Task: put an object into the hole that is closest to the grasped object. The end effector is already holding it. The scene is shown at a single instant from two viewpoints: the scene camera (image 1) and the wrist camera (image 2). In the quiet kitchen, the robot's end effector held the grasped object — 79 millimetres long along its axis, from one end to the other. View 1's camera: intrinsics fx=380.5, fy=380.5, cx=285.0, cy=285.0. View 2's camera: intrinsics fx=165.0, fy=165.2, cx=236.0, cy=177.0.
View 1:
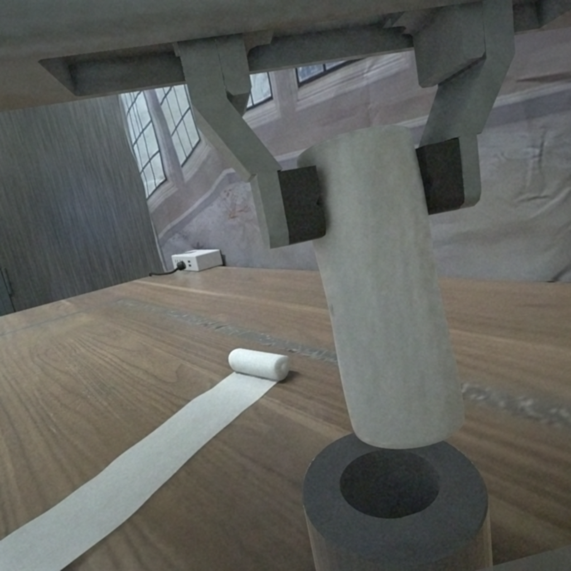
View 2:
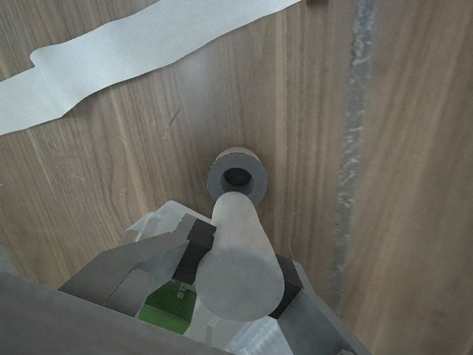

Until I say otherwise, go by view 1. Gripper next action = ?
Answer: Tilt the object's back end 4° right and 8° towards the camera, pivoting on its leading end. Shift the object 8 mm left and 10 mm away from the camera. Then push it straight in.
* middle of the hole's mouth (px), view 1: (388, 480)
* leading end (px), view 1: (407, 422)
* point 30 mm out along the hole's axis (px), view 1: (377, 399)
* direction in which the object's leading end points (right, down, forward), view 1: [0.21, 0.97, 0.08]
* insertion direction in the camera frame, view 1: [0.17, 0.96, 0.22]
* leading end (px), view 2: (234, 208)
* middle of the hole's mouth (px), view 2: (237, 183)
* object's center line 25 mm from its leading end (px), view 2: (235, 221)
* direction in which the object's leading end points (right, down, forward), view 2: [-0.04, -0.15, 0.99]
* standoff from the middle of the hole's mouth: 28 mm
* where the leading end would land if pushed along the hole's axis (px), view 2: (235, 195)
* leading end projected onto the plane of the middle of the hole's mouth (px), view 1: (417, 503)
